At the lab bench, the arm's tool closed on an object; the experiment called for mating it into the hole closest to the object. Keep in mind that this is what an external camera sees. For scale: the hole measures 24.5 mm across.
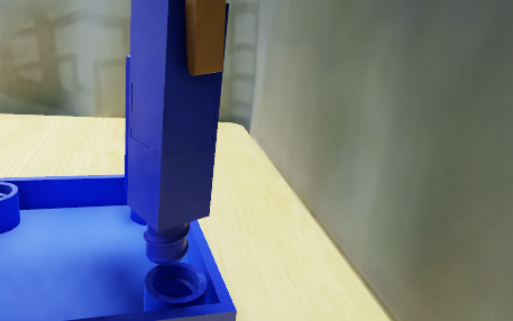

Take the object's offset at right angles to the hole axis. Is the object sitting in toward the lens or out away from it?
out

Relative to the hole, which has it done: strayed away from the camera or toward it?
away

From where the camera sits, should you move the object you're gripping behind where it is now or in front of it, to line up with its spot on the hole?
In front

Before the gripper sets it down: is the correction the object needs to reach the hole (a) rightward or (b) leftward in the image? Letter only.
a

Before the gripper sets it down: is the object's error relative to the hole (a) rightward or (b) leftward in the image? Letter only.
b

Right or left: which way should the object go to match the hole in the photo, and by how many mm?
Right, 6 mm
